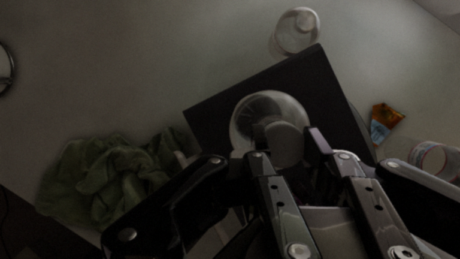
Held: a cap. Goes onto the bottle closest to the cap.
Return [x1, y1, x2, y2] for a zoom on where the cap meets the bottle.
[220, 100, 320, 200]
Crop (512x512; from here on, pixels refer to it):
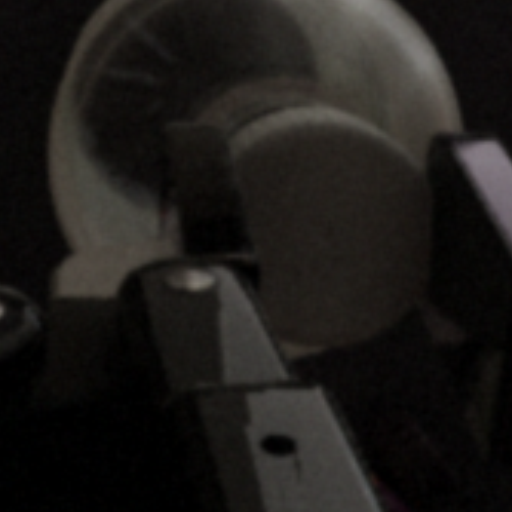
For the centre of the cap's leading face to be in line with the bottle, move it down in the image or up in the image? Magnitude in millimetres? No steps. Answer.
up, 1.8 mm
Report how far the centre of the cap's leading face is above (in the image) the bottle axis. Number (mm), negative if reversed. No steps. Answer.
-1.8
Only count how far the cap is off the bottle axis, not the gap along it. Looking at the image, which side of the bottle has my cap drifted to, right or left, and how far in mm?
Right, 1.4 mm
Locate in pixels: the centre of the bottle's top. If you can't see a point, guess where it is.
[282, 187]
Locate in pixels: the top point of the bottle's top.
[284, 78]
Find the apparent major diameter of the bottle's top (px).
220 px
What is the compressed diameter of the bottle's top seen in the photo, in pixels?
212 px
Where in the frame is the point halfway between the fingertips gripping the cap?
[318, 202]
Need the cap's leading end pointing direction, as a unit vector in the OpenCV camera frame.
[0.02, -0.11, 0.99]
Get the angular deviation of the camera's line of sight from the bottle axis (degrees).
11.2°
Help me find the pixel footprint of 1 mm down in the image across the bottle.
7.5
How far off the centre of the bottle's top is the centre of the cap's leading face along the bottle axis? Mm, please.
Unclear when looking along the axis: roughly 7 to 27 mm. A side view would settle it.
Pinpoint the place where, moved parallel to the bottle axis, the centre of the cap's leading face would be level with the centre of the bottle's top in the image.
[292, 200]
